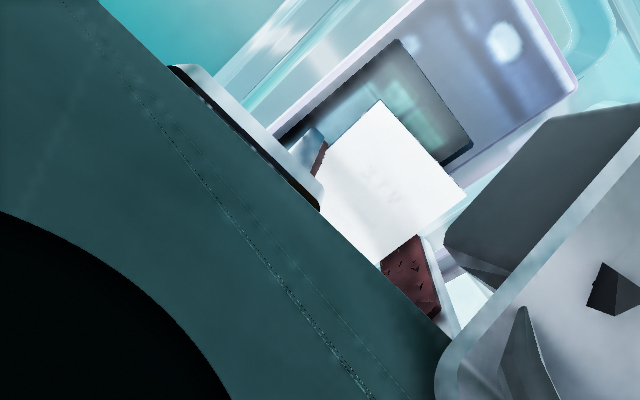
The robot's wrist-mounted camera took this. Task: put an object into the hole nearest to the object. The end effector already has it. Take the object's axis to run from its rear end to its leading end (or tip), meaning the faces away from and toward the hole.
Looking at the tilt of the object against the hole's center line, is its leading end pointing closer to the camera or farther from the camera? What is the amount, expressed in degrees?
Farther, 4°
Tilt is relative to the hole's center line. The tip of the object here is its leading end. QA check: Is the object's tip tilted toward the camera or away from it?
The tip is tilted 4° away from the camera.
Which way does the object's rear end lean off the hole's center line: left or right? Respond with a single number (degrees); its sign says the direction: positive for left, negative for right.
1
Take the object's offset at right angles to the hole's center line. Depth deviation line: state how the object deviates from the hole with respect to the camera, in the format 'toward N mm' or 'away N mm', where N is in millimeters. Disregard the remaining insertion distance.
away 16.8 mm
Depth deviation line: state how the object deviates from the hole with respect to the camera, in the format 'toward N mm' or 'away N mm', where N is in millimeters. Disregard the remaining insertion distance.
away 16.8 mm
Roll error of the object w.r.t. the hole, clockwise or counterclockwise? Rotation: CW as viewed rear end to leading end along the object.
Counterclockwise
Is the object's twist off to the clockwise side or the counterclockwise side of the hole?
counterclockwise
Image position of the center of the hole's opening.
(352, 159)
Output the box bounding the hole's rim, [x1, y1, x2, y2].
[239, 34, 476, 252]
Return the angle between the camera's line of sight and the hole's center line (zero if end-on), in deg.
20°
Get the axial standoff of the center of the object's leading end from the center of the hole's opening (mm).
6.0 mm
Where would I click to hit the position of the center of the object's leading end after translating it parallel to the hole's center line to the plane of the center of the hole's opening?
(347, 202)
